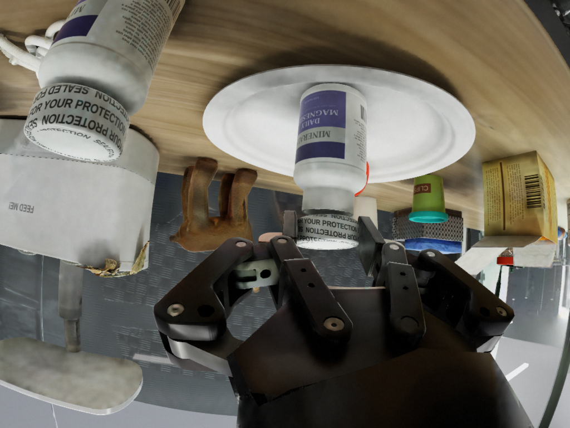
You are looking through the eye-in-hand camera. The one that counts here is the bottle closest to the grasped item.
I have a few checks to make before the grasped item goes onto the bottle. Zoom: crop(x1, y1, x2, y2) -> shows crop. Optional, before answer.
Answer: crop(280, 180, 380, 280)
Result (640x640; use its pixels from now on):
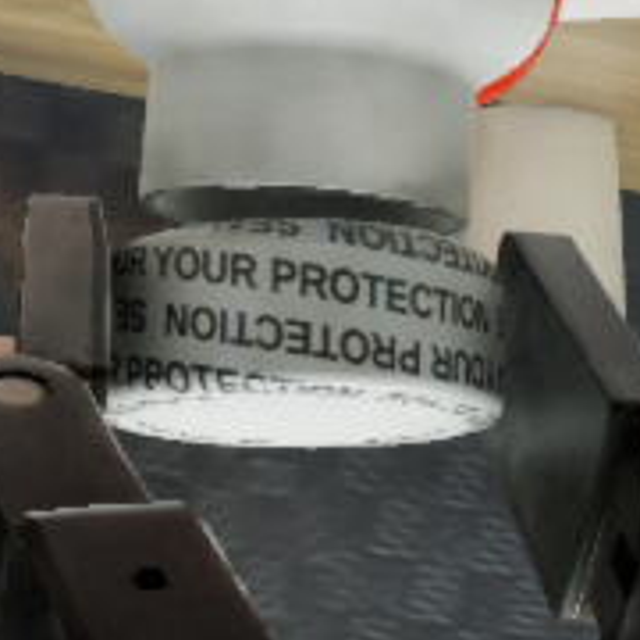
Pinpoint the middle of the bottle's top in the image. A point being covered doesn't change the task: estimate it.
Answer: (303, 216)
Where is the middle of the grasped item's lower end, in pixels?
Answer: (298, 265)
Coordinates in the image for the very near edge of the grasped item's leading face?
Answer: (301, 213)
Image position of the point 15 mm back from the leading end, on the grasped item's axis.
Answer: (297, 419)
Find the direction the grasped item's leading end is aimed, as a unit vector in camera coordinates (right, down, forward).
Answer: [0.04, -0.97, 0.25]
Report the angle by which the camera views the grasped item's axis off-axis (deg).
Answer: 77°
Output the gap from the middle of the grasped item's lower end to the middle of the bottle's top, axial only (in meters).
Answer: 0.004 m
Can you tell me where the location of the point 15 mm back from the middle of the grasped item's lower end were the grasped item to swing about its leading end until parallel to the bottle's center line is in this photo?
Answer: (285, 420)
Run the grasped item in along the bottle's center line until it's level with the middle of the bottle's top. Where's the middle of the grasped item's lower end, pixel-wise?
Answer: (302, 220)
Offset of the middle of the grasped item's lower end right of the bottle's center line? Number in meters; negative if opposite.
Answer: 0.000
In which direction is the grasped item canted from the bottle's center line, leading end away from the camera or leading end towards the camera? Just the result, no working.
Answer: Away
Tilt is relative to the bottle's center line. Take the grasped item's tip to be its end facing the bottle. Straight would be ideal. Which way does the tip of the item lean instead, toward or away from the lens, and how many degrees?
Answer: Away from the lens, 6°
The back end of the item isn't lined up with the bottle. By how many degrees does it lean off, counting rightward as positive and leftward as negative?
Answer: +4°
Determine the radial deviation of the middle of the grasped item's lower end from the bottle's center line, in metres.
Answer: 0.002 m
